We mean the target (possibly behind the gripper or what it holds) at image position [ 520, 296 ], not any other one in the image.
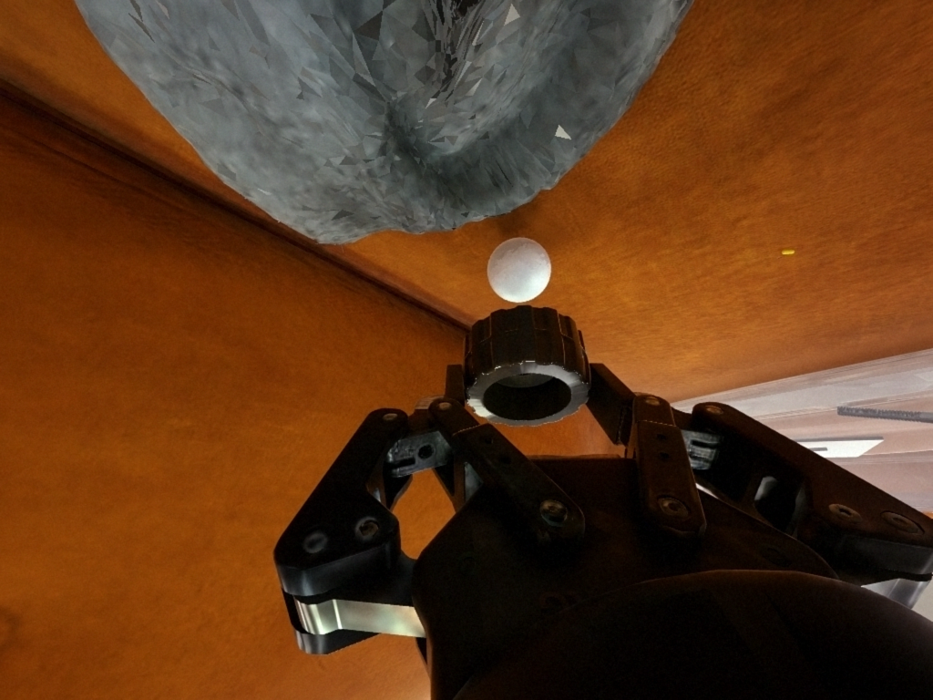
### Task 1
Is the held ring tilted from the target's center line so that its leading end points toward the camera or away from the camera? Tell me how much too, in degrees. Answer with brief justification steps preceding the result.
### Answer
If it were straight, the held ring would be seen about 64° from end-on
It's seen about 50° from end-on
Its tail end leans 64 - 50 = 14° toward the camera, so its leading end points away from the camera
Final answer: Away, 14 degrees
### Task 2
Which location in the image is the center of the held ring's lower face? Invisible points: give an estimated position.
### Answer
[521, 347]
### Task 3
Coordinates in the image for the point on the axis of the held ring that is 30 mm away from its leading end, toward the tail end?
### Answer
[526, 396]
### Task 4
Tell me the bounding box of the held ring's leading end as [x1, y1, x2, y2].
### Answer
[463, 303, 581, 380]
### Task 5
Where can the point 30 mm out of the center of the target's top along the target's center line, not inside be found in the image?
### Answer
[522, 343]
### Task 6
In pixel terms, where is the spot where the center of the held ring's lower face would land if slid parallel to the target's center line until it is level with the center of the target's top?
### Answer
[518, 293]
